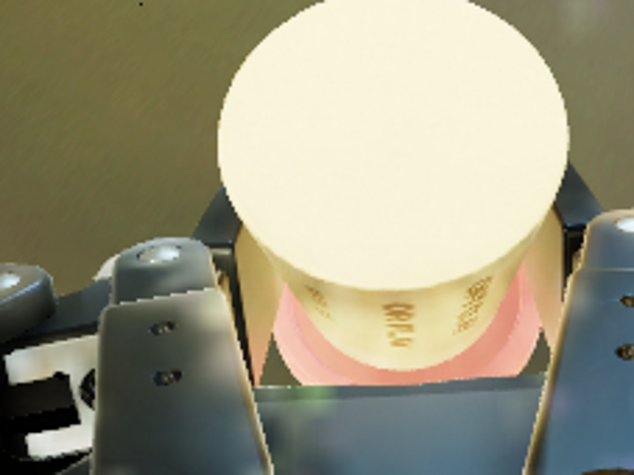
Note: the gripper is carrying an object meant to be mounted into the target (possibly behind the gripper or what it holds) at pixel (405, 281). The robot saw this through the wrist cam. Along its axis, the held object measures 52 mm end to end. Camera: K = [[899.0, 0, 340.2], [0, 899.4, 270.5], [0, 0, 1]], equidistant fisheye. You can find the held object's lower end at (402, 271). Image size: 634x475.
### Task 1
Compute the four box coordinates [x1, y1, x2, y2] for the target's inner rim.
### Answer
[286, 184, 523, 391]

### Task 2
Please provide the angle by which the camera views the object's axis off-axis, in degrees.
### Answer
21°

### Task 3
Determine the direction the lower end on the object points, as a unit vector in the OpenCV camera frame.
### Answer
[0.09, 0.37, 0.93]

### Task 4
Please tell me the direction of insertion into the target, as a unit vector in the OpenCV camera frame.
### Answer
[0.09, 0.50, 0.86]

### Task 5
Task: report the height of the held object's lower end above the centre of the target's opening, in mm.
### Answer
8.0 mm

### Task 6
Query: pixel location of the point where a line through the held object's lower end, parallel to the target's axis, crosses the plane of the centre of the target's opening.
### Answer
(403, 293)

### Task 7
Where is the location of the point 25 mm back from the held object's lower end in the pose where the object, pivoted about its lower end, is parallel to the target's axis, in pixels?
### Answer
(398, 192)

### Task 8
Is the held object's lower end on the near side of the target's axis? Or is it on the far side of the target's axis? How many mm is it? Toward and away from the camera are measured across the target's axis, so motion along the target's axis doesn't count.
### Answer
Near side, 2.5 mm

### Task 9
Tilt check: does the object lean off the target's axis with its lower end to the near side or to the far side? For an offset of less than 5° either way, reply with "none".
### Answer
Far side

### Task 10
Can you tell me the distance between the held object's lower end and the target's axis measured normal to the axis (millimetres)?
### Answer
2.6 mm
